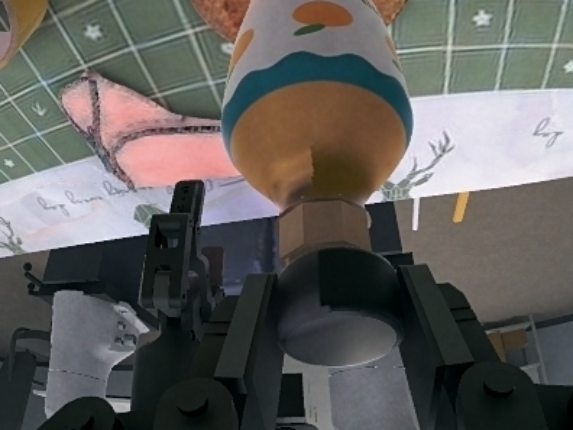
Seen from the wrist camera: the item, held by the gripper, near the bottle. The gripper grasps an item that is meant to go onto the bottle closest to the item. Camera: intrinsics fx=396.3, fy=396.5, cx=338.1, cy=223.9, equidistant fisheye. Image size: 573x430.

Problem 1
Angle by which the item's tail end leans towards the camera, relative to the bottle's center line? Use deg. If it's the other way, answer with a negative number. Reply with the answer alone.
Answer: 13
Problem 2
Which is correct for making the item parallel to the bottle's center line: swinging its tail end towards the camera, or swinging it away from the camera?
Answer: Away
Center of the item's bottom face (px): (337, 281)
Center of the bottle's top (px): (325, 264)
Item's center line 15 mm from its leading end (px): (340, 333)
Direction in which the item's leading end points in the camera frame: [-0.06, -0.71, 0.70]
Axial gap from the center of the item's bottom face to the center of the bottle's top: 0.0049 m
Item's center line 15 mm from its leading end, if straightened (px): (341, 339)
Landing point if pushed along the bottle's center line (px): (335, 263)
